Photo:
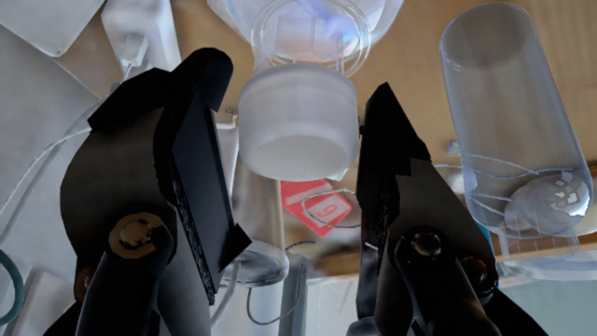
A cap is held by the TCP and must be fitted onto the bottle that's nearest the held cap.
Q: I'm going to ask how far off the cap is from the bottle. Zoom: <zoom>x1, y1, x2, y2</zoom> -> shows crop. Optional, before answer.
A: <zoom>210, 20, 420, 230</zoom>
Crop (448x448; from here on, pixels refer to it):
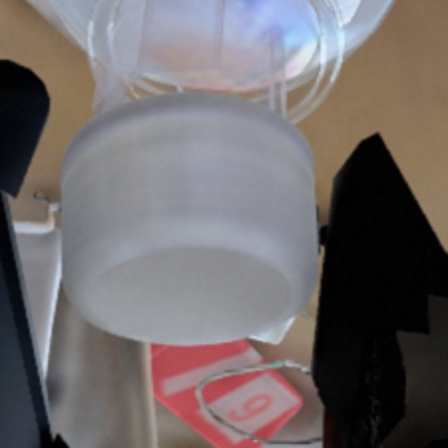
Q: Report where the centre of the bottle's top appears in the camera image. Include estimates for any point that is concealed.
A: (189,134)
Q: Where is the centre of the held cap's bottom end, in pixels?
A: (187,168)
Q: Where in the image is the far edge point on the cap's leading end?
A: (180,231)
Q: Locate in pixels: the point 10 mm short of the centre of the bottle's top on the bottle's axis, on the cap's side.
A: (184,195)
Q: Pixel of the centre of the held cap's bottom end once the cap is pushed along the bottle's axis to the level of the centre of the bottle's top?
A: (190,133)
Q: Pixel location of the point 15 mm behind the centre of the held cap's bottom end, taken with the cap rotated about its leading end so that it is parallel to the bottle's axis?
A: (178,266)
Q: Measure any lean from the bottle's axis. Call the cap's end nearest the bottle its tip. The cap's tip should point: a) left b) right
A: b
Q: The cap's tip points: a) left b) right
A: a
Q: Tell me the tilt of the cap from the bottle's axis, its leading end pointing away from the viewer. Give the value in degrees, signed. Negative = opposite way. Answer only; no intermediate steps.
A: -9
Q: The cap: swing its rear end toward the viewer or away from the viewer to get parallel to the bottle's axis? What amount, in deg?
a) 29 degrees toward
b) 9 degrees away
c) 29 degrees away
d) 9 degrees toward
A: d
